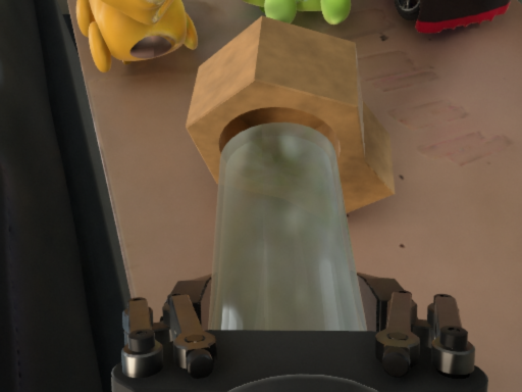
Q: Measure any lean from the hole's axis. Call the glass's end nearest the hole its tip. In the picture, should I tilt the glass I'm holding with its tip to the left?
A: No
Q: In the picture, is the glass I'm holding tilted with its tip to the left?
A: Yes
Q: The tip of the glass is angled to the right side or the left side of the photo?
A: It is angled to the left side.
